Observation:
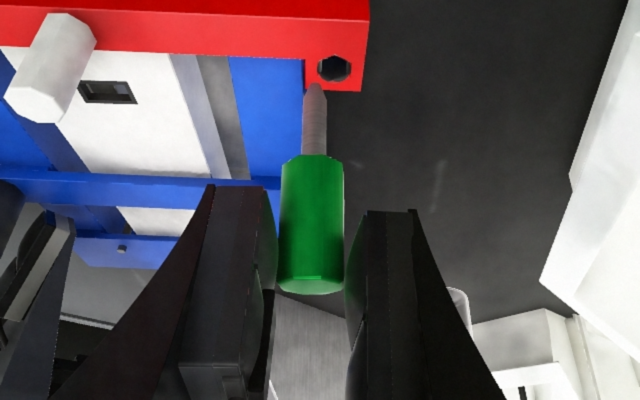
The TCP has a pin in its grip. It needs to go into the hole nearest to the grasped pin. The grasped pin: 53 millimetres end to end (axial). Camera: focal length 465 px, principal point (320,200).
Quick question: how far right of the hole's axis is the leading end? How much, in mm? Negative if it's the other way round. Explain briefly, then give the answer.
Leading end at (315,84), hole at (334,69)
Gap along the axis ≈ 8.9 mm
Pushed straight in, it lands at (316,60)
Its miss has a component of 17.8 px left
Scale that way ≈ 3.69 px/mm
Offset = 17.8 / 3.69 = 4.8 mm
=> -4.8

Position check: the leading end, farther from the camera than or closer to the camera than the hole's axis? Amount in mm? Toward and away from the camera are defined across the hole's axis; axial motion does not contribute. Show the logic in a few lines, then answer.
Leading end at (315,84), hole at (334,69)
Gap along the axis ≈ 8.9 mm
Pushed straight in, it lands at (316,60)
Its miss has a component of 8.0 px closer to the camera
Scale that way ≈ 2.83 px/mm
Offset = 8.0 / 2.83 = 2.8 mm
=> Closer, 2.8 mm

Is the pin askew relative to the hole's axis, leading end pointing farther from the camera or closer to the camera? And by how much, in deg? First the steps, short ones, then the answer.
If it were straight, the pin would be seen about 45° from end-on
It's seen about 52° from end-on
Its back end leans 52 - 45 = 7° farther from the camera, so its leading end points closer to the camera
=> Closer, 7 deg

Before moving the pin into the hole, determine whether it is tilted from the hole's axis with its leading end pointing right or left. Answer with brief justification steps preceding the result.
Leading end at (315,84)
50 mm back along its center line: (311,274)
If it were straight, that would be at (303,263)
The difference has a component of 7.3 px right
At about 4.79 px/mm, that's 7.3 / 4.79 = 1.5 mm
Its back end leans asin(1.5 / 50) = 2° that way, so its leading end points left
=> Left

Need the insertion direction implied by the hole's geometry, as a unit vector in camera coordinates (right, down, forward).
[0.04, -0.85, 0.52]

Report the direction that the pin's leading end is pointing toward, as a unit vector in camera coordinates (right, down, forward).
[0.01, -0.91, 0.41]

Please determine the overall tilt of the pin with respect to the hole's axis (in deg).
7 deg
